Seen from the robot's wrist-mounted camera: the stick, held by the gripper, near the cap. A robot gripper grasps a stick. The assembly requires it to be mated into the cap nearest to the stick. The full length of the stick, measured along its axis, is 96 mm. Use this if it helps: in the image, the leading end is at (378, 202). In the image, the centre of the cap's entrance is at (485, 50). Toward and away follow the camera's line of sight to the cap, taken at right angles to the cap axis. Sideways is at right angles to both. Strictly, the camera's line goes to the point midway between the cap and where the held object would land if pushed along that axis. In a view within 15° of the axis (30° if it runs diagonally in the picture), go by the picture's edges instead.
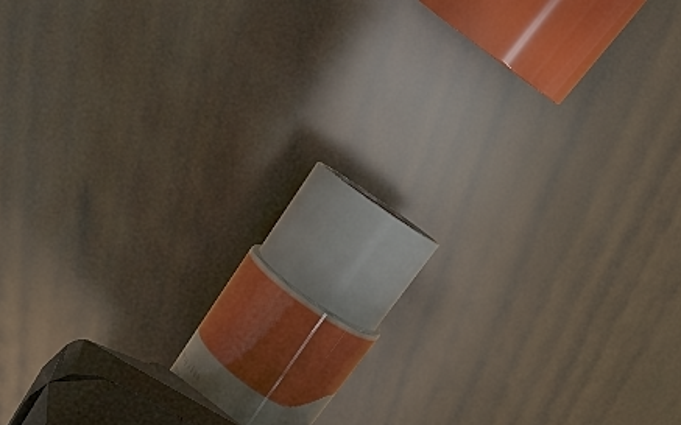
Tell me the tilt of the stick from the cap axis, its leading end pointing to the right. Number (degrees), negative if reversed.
-2.7

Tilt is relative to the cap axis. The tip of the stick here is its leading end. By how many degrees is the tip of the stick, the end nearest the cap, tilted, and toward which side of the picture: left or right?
2.7° to the left

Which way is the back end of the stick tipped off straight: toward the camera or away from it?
The back end is tipped toward the camera.

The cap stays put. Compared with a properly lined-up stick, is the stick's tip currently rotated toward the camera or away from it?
The tip is rotated 10.2° away from the camera.

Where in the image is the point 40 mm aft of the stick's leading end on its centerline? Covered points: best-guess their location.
(245, 388)

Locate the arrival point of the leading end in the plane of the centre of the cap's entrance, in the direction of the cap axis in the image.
(493, 56)
